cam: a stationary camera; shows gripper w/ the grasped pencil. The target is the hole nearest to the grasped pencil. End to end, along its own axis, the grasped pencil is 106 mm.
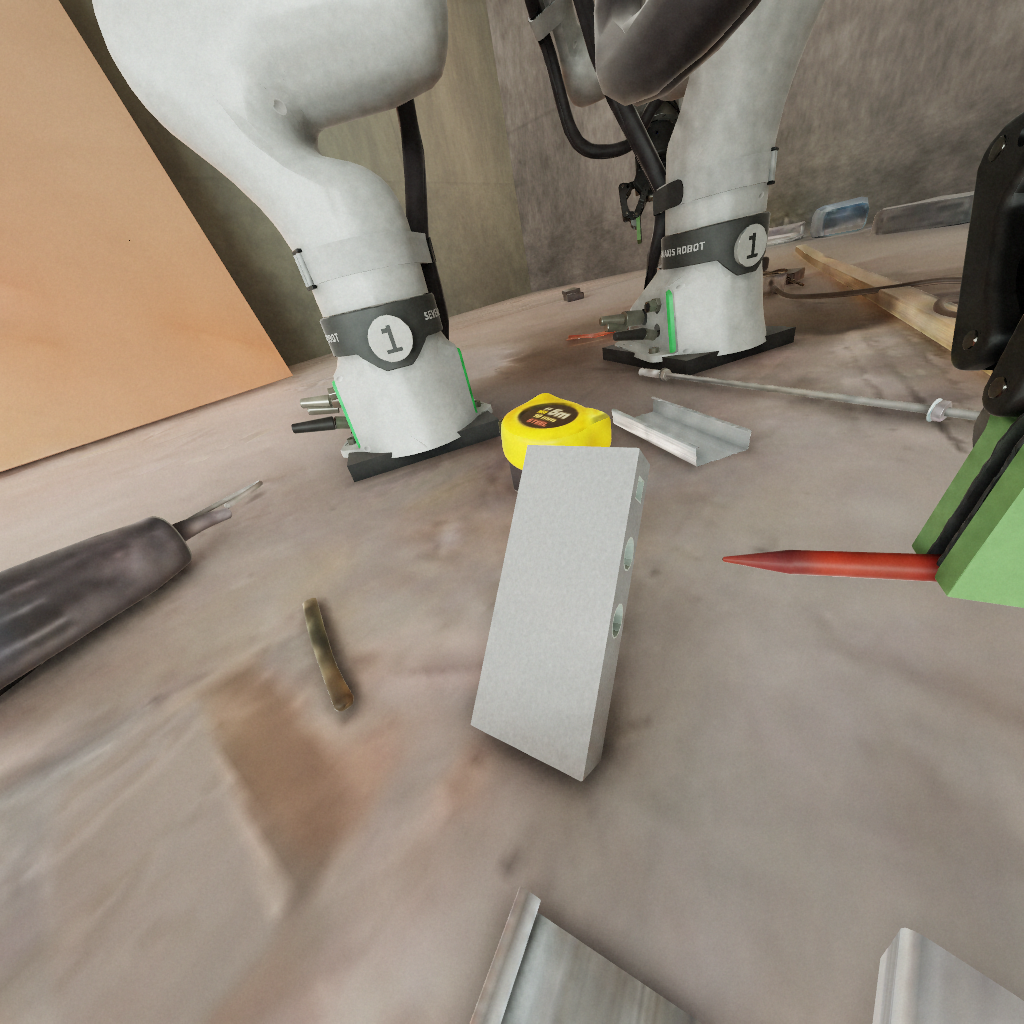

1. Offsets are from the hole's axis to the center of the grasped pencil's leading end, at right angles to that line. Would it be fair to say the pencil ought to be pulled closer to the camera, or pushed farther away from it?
pushed

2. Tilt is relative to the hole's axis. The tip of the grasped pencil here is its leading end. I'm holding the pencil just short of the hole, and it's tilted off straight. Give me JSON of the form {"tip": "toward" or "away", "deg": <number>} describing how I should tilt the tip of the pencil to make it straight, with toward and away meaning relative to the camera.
{"tip": "away", "deg": 5.0}

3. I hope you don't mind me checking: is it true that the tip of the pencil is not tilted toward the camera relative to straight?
No

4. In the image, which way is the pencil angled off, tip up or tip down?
Tip down

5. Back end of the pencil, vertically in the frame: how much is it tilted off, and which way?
7.6°, up

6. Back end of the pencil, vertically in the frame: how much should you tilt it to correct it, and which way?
7.6°, down

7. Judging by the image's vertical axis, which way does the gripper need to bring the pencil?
Down

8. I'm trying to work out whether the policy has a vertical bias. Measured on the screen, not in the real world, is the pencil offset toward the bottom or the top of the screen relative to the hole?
Top
